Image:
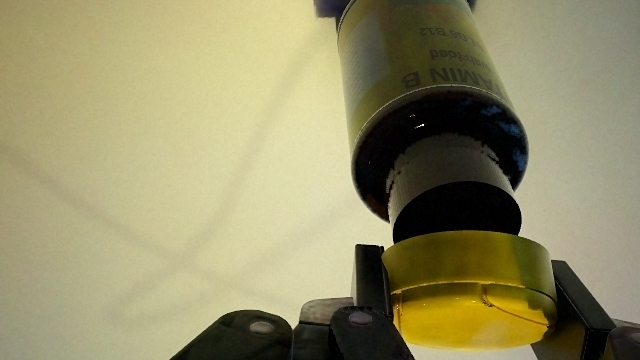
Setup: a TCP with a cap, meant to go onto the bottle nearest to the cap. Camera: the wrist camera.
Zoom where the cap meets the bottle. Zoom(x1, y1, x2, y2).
zoom(350, 120, 590, 360)
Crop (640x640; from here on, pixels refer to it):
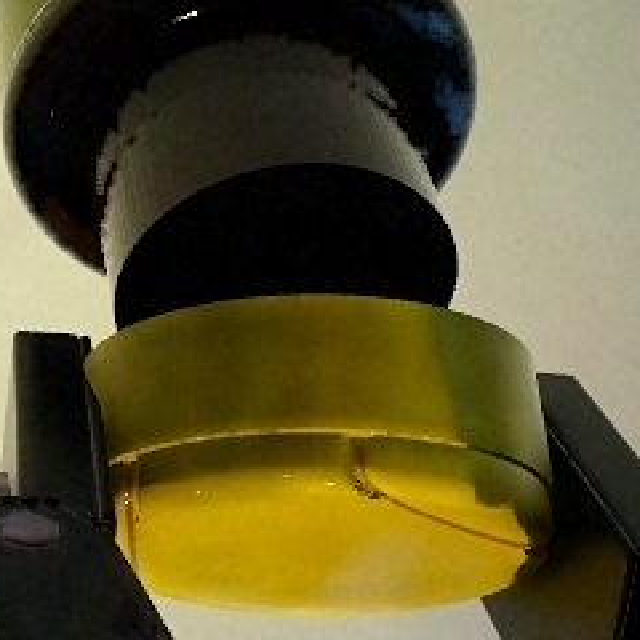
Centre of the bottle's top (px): x=284, y=293
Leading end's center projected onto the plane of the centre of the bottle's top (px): x=281, y=295
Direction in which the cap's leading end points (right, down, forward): [0.06, -0.89, 0.45]

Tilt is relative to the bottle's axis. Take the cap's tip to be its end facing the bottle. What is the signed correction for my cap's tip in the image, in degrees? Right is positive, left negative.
-12°

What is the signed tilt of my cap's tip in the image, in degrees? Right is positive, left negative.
12°

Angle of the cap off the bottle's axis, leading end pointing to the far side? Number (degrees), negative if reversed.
-21

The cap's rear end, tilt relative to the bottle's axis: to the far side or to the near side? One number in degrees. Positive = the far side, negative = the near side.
21
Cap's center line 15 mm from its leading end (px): x=310, y=544
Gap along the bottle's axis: 10 mm
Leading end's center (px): x=302, y=378
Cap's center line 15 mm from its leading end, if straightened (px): x=338, y=512
